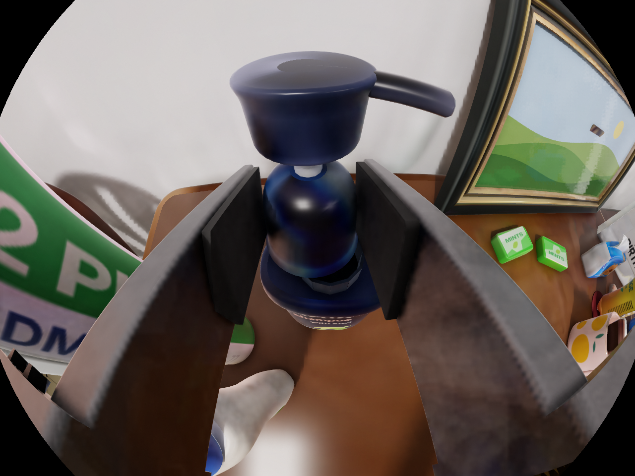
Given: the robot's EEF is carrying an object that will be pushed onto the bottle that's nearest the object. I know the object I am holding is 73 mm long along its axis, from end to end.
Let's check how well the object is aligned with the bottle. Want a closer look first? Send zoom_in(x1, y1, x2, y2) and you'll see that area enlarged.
zoom_in(150, 10, 460, 320)
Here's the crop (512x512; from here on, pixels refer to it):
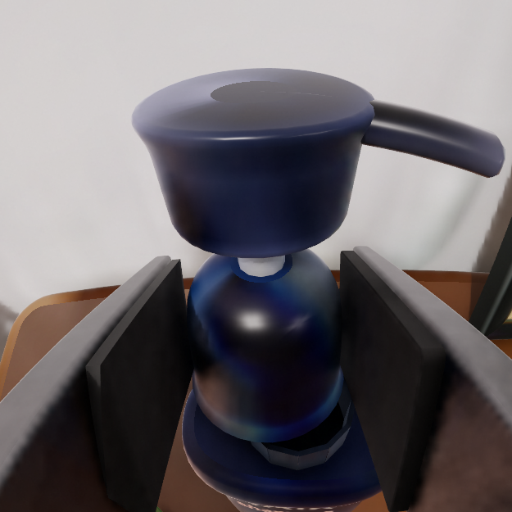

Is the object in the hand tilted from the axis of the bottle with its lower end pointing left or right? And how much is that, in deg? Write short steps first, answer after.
Lower end at (267, 371)
50 mm back along its center line: (259, 216)
If it were straight, that would be at (250, 233)
The difference has a component of 8.4 px right
At about 5.94 px/mm, that's 8.4 / 5.94 = 1.4 mm
Its top leans asin(1.4 / 50) = 2° that way, so its lower end points left
Final answer: left, 2°

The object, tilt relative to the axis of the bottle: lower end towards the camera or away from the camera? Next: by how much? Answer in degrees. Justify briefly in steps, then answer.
If it were straight, the object would be seen about 27° from end-on
It's seen about 32° from end-on
Its top leans 32 - 27 = 5° away from the camera, so its lower end points towards the camera
Final answer: towards, 5°

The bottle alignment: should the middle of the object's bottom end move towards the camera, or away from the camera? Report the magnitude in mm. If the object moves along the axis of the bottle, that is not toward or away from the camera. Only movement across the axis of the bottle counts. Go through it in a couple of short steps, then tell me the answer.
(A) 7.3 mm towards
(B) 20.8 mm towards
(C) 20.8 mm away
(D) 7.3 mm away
Lower end at (267, 371), bottle at (297, 398)
Gap along the axis ≈ 2.9 mm
Pushed straight on, it lands at (268, 376)
Its miss has a component of 24.1 px away from the camera
Scale that way ≈ 3.31 px/mm
Offset = 24.1 / 3.31 = 7.3 mm
Final answer: A
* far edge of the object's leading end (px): (265, 313)
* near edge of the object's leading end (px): (269, 442)
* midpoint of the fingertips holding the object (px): (264, 308)
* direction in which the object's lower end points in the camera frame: [0.01, 0.52, 0.85]
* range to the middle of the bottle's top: 10.5 cm
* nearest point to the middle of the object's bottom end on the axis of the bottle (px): (298, 394)
